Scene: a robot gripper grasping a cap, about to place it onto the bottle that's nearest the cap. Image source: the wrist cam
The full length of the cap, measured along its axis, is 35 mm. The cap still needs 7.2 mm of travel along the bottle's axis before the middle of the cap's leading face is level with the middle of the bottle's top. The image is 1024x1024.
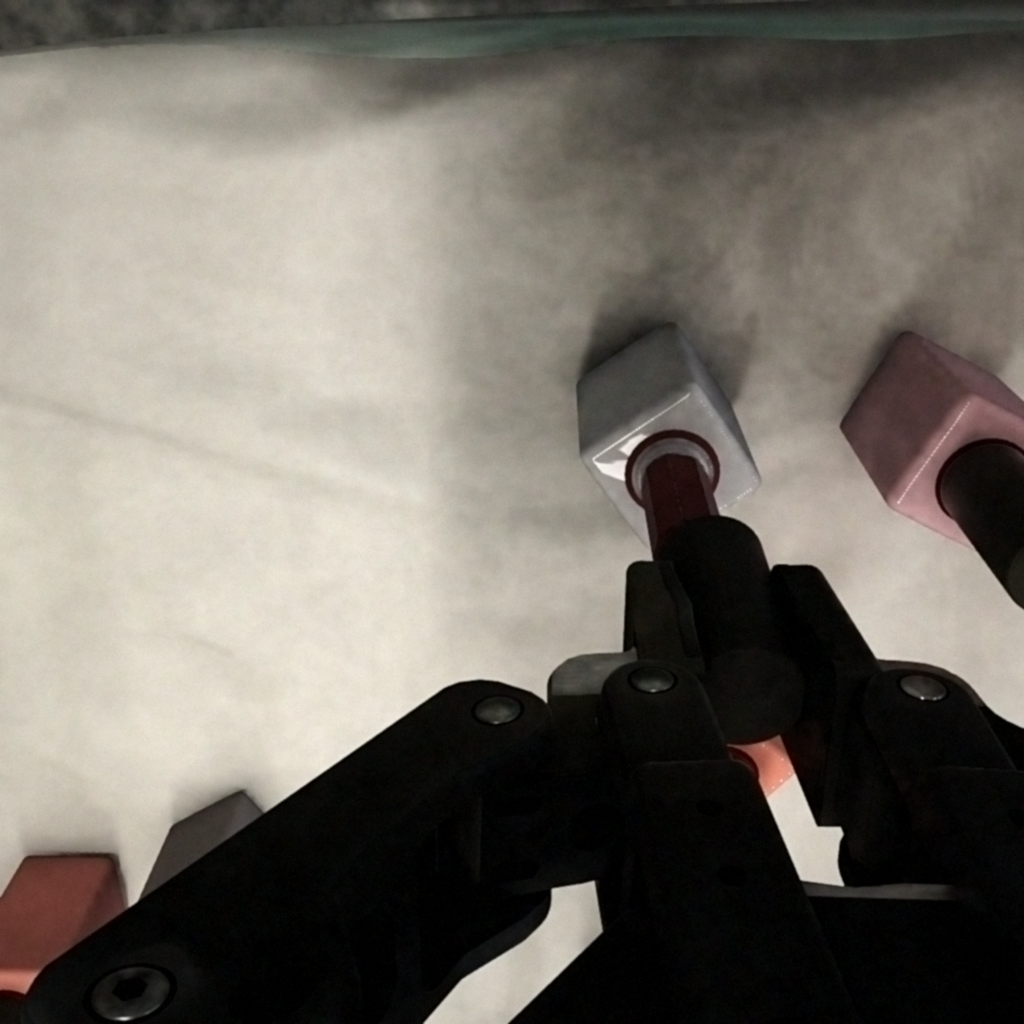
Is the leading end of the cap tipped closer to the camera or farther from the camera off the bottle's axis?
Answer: closer
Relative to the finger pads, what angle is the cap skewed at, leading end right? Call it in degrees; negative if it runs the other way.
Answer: 0
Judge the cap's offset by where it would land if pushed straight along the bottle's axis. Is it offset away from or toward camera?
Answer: Toward
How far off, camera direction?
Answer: 1.8 mm too close to the camera.
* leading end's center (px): (710, 559)
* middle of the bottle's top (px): (690, 552)
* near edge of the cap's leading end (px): (699, 515)
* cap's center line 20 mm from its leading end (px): (728, 633)
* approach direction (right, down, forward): [0.03, -0.44, 0.90]
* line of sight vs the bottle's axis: 29°
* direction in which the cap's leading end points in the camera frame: [0.02, -0.50, 0.87]
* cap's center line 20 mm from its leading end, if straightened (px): (727, 626)
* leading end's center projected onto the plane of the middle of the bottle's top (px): (704, 539)
